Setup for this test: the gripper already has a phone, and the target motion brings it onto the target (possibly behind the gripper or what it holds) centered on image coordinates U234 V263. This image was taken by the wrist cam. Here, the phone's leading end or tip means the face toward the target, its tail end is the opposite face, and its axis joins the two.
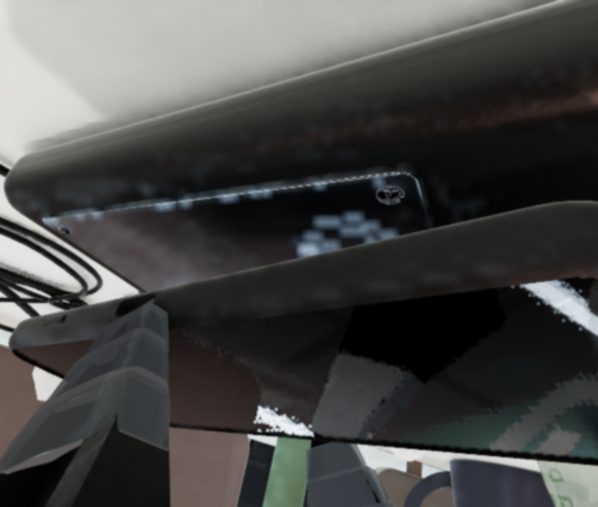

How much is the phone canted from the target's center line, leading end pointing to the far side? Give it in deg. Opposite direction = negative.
8
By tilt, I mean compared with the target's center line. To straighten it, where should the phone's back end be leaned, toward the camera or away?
It should be leaned away from the camera.
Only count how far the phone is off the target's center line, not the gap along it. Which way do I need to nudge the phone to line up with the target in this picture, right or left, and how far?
Left, 17 mm
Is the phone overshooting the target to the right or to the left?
right
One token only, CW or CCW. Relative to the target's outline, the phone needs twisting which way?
CW
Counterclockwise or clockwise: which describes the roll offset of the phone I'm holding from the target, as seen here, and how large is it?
Counterclockwise, 10°.
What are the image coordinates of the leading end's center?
(266, 357)
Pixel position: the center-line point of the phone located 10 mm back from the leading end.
(258, 391)
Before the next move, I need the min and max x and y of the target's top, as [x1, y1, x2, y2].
[36, 168, 457, 313]
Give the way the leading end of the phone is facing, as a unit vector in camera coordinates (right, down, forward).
[0.23, -0.79, 0.57]
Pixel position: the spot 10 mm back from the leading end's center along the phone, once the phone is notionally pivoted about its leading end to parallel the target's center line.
(257, 392)
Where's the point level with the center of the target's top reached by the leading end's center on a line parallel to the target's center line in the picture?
(285, 277)
